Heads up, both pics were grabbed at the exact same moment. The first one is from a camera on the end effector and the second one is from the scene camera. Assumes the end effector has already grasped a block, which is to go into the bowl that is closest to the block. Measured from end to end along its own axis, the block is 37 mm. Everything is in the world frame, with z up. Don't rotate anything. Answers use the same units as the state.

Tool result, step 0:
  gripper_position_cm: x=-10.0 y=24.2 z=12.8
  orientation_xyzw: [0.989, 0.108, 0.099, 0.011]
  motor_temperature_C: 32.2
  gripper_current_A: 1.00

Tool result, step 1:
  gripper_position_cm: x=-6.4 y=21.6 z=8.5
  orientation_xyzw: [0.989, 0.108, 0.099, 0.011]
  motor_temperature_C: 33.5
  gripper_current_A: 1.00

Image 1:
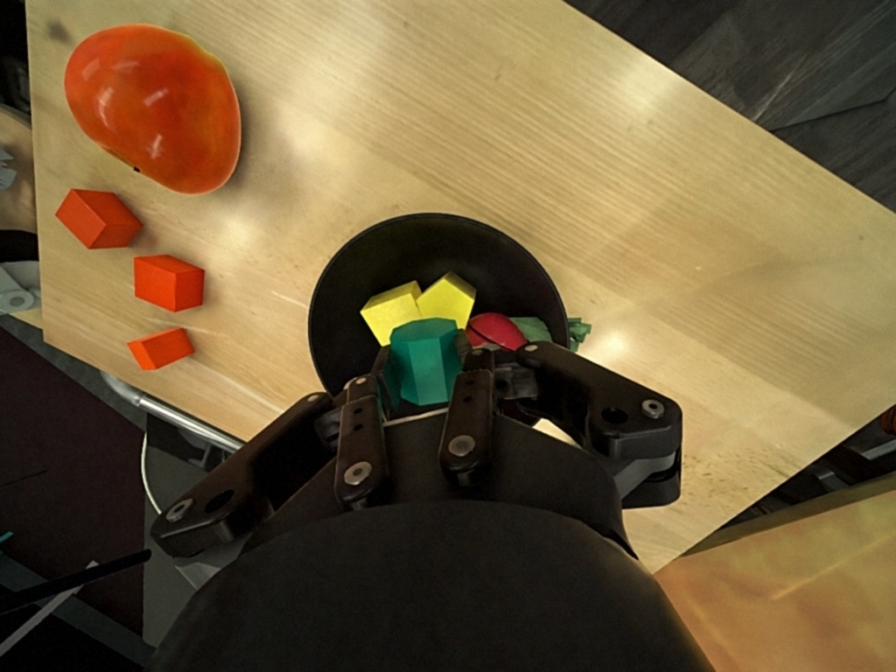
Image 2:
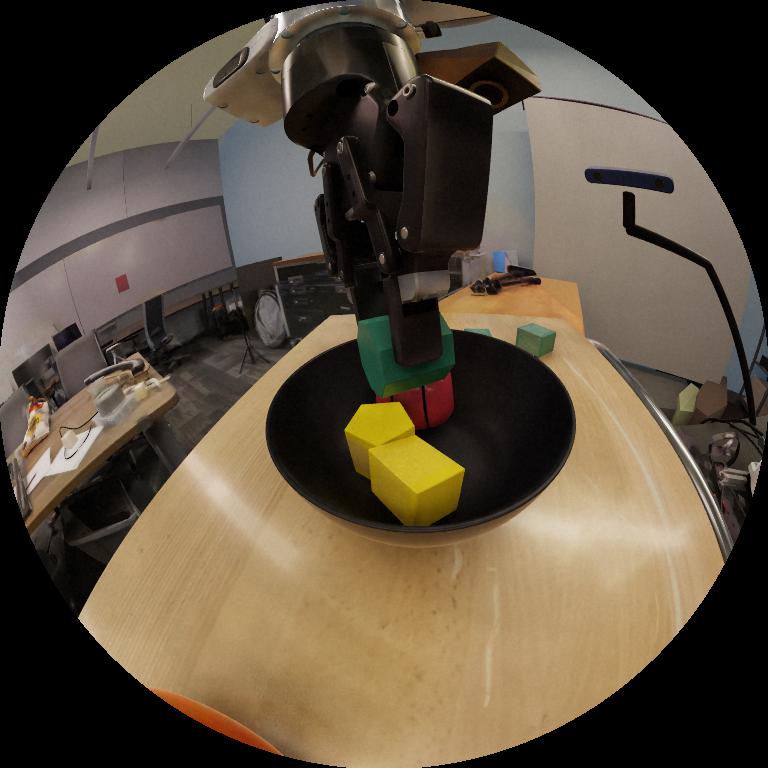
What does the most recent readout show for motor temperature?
33.5 C
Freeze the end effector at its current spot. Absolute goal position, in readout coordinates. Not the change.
x=-6.4 y=21.6 z=8.5
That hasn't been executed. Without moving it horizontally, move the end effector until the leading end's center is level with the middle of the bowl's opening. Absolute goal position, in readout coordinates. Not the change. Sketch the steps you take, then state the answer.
Now at x=-6.4 y=21.6 z=8.5
Move by x=0.0 y=0.0 z=-0.4
x: -6.4 + 0.0 = -6.4
y: 21.6 + 0.0 = 21.6
z: 8.5 - 0.4 = 8.1
Final answer: x=-6.4 y=21.6 z=8.1
